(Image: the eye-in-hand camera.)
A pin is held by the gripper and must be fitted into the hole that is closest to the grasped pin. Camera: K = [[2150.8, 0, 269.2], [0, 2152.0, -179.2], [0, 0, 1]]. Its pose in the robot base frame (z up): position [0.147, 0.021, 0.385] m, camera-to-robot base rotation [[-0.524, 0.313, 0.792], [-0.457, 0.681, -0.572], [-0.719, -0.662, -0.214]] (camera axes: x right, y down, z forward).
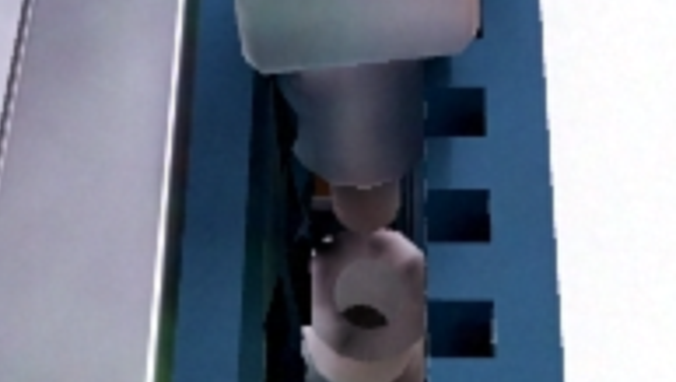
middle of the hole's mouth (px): (368, 294)
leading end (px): (366, 201)
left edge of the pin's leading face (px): (331, 202)
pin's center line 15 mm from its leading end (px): (359, 109)
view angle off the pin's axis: 14°
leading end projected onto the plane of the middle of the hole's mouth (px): (361, 210)
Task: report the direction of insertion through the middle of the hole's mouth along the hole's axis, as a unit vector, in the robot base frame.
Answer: [0.86, -0.32, -0.39]
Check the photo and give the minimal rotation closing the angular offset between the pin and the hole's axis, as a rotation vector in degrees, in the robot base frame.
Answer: [-4, -7, -2]
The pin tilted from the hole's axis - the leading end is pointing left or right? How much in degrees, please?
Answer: 5° right
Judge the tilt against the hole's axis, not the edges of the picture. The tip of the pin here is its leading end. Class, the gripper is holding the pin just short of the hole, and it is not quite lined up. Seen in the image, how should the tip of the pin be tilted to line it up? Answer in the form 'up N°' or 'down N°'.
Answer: up 6°
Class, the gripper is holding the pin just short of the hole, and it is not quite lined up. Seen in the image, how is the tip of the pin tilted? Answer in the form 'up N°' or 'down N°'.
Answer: down 6°
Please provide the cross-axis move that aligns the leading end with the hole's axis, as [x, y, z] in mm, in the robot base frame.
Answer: [0.1, 3.2, -2.5]
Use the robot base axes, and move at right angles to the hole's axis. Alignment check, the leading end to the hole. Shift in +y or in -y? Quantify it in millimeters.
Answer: 3.2 mm +y
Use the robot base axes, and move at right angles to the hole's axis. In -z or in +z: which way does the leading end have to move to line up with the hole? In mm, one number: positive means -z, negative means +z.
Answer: 2.5
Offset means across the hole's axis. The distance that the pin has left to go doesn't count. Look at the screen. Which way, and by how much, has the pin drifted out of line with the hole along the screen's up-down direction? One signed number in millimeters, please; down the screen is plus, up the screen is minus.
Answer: -4.0 mm
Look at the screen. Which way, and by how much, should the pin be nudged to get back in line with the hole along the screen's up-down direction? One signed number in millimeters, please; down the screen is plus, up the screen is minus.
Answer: +4.0 mm
